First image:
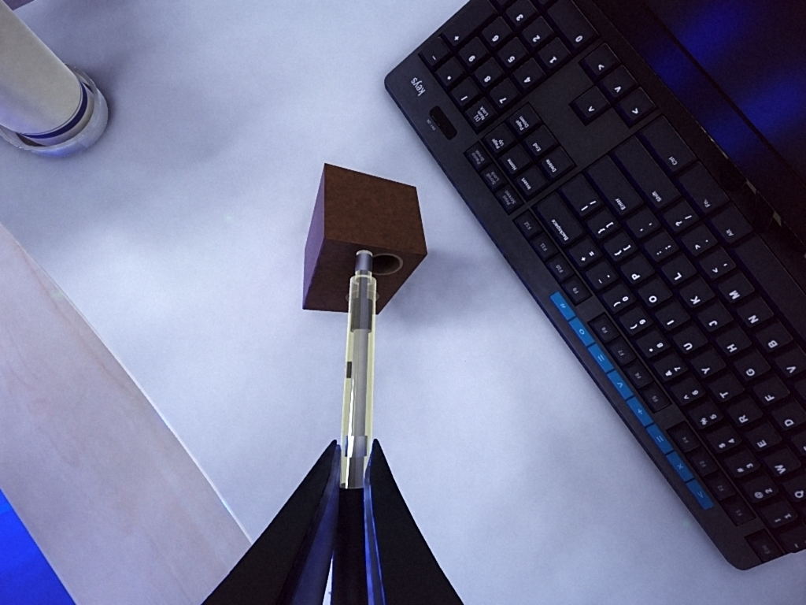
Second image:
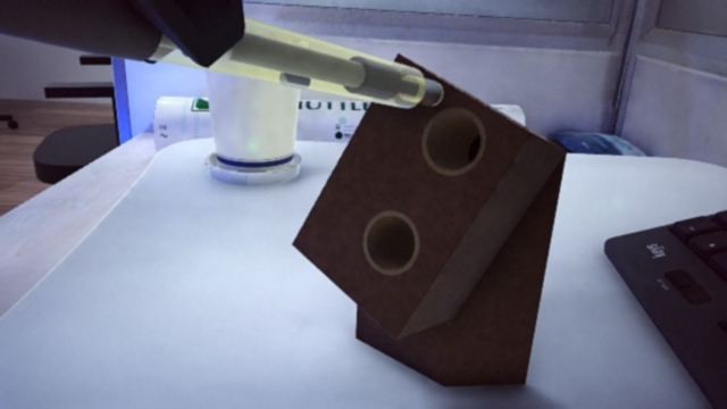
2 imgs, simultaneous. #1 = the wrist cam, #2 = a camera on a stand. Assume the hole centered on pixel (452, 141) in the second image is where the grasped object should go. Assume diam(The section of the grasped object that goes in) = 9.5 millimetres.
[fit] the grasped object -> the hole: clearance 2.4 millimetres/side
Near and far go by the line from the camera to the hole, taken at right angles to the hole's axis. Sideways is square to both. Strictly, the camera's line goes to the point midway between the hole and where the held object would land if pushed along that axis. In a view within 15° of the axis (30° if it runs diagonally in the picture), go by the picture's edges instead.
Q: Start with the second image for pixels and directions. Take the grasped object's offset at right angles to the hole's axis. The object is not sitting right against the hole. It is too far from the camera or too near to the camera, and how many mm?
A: Too far from the camera, by 9 mm.

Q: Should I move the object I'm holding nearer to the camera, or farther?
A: I should move it nearer.

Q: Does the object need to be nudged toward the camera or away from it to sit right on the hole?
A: Toward it

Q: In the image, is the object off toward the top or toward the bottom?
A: Top

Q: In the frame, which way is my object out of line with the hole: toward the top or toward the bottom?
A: top

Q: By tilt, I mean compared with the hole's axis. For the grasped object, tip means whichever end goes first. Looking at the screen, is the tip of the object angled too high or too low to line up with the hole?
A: Too high

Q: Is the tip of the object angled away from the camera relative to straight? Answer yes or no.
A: no
